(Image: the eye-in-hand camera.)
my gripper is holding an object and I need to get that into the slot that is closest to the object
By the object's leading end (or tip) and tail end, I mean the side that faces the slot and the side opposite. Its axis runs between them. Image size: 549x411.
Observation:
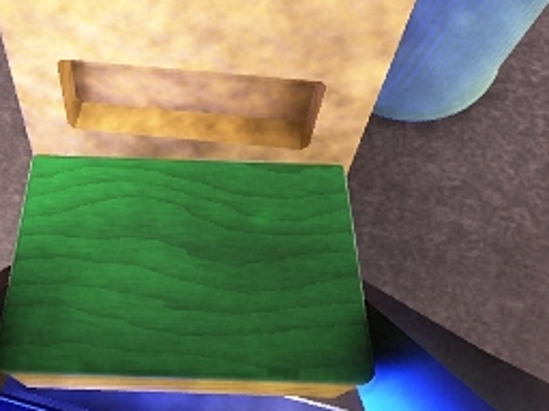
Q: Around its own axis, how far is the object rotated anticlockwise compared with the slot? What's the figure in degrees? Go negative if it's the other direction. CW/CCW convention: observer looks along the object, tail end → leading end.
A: 0
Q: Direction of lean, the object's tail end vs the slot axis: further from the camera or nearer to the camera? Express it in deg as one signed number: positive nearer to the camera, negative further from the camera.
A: -10
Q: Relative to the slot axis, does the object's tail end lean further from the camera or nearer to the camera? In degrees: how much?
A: 10° further
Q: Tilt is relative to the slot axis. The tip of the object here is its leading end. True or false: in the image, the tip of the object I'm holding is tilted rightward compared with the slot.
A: False
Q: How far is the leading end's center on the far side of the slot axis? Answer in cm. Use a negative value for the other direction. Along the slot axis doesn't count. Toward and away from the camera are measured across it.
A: -0.45
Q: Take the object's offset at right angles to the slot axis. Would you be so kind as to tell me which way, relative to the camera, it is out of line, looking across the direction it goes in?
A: Toward the camera
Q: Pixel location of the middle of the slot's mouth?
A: (188, 106)
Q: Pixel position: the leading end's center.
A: (186, 181)
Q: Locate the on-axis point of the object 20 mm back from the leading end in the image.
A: (185, 260)
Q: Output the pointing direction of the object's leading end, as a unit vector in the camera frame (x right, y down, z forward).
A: [0.03, -0.84, 0.54]
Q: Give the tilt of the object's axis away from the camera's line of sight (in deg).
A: 64
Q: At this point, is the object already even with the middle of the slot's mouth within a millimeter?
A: No
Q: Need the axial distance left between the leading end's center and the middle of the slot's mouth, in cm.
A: 2.96
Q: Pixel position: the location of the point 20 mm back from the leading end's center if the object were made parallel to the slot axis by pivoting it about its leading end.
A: (178, 253)
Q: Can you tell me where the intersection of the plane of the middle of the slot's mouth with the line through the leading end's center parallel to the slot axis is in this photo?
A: (196, 96)
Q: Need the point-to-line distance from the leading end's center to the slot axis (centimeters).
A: 0.49
